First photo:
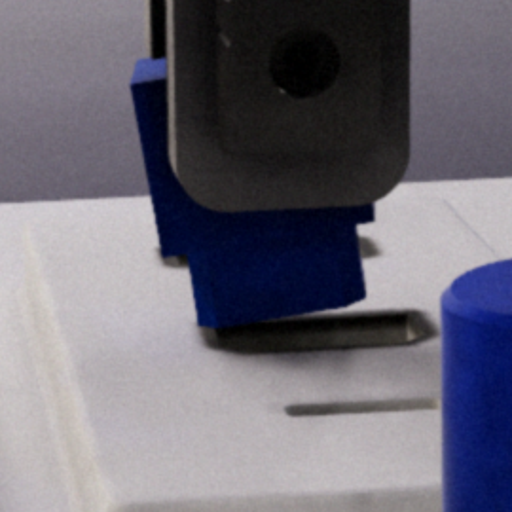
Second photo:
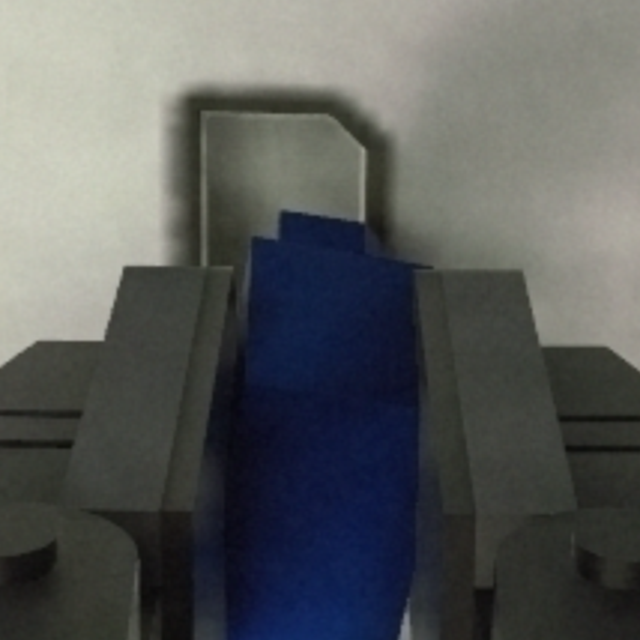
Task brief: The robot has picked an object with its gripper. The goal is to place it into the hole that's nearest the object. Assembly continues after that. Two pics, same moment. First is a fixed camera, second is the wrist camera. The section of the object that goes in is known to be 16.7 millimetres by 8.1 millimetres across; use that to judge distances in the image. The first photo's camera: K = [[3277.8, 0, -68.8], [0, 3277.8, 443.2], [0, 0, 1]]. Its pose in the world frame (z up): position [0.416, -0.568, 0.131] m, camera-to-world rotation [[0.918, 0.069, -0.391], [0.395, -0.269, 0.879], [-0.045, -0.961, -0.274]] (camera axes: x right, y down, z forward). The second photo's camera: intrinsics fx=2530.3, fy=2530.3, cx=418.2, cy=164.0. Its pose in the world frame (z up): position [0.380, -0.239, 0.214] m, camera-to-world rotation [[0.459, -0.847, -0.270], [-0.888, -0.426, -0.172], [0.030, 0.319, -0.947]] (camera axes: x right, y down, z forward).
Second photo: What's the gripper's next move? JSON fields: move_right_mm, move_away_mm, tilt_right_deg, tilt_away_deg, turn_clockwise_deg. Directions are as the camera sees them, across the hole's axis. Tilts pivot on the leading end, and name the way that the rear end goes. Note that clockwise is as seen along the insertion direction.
{"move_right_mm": -2.5, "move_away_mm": -3.9, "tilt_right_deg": -1, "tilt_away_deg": -9, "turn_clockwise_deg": -9}
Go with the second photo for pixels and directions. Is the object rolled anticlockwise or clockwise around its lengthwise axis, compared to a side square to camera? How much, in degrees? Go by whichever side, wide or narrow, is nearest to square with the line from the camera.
clockwise, 10 degrees
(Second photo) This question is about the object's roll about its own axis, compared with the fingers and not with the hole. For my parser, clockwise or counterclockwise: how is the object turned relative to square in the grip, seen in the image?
clockwise
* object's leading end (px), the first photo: (282, 307)
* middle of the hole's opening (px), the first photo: (318, 332)
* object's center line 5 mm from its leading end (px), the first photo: (273, 259)
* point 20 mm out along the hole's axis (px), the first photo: (315, 133)
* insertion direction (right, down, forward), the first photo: [0.04, 0.96, 0.27]
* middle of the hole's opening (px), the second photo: (282, 251)
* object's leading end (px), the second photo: (316, 322)
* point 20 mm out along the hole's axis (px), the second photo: (275, 365)
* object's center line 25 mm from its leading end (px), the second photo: (317, 538)
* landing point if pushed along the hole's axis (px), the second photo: (316, 304)
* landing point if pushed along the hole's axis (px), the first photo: (282, 340)
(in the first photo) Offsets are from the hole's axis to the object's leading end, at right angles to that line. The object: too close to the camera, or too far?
Too close
